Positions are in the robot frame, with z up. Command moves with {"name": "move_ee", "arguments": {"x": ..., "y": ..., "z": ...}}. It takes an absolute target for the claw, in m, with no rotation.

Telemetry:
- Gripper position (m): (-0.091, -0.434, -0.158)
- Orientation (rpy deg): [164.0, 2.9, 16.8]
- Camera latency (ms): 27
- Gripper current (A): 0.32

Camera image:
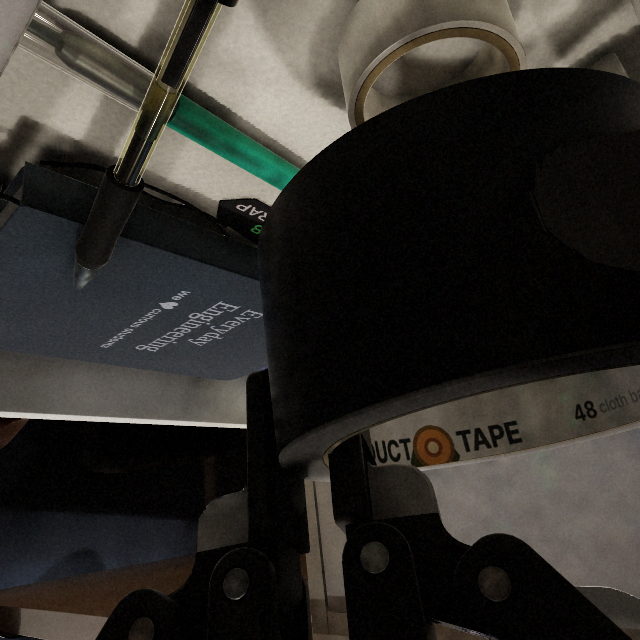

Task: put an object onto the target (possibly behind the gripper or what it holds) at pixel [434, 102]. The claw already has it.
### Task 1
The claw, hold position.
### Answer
{"name": "move_ee", "arguments": {"x": -0.091, "y": -0.434, "z": -0.158}}
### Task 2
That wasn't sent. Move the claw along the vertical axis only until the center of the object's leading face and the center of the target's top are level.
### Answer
{"name": "move_ee", "arguments": {"x": -0.091, "y": -0.434, "z": -0.198}}
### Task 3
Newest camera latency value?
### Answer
27 ms
